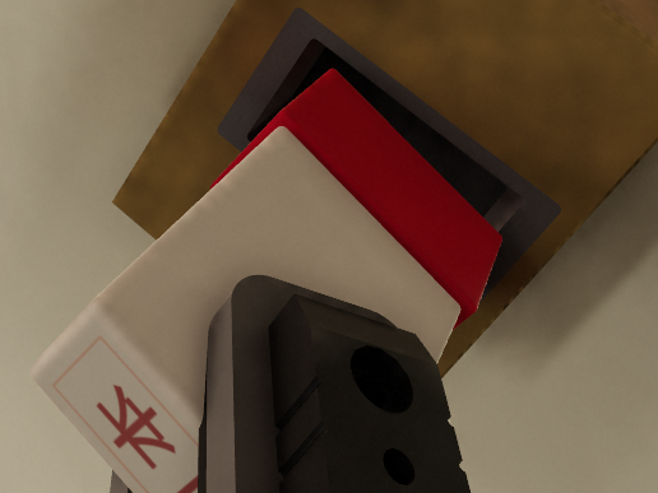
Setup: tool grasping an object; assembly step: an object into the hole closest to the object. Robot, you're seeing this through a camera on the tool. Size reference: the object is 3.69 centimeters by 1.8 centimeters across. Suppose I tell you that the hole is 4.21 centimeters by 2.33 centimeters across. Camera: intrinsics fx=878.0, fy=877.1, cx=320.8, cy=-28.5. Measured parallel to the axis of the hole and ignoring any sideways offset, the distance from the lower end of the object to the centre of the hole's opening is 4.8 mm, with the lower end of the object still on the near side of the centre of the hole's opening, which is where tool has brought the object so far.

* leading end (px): (381, 184)
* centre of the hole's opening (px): (378, 167)
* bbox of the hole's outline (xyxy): [245, 36, 525, 296]
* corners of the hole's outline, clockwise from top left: (313, 36), (525, 200), (442, 296), (245, 137)
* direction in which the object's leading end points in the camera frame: [0.36, -0.20, 0.91]
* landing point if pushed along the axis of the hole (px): (389, 172)
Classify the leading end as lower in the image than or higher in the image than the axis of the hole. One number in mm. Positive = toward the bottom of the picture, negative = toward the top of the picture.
0.5
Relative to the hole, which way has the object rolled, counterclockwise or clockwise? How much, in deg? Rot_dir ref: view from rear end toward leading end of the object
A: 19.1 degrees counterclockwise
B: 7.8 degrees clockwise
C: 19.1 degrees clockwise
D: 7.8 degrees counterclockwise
B
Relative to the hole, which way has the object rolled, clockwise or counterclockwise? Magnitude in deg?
clockwise, 7.8 degrees
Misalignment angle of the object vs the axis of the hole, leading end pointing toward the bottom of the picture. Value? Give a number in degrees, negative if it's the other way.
0.0
